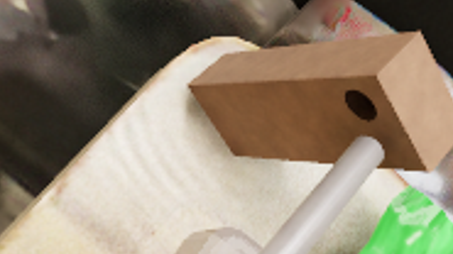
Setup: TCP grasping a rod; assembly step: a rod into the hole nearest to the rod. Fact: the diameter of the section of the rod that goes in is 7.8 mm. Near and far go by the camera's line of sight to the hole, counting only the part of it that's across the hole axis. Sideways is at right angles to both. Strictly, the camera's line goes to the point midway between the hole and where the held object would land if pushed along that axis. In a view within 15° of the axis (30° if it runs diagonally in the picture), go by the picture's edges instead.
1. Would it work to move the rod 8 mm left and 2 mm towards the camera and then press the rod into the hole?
Not yet. Swing the rod's tail end 2° left and 5° away from the camera, pivoting on its leading end. Then make that move, and push it straight in.
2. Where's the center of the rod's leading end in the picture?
(371, 146)
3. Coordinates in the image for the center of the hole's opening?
(360, 105)
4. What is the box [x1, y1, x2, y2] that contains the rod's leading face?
[357, 132, 386, 159]
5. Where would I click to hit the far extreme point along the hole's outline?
(353, 113)
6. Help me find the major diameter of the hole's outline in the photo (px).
40 px
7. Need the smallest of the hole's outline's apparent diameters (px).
21 px
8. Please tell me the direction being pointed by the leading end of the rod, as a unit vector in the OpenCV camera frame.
[0.53, -0.58, 0.61]
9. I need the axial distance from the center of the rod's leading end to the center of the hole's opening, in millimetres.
4 mm
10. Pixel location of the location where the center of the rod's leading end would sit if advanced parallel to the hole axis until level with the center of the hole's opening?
(382, 134)
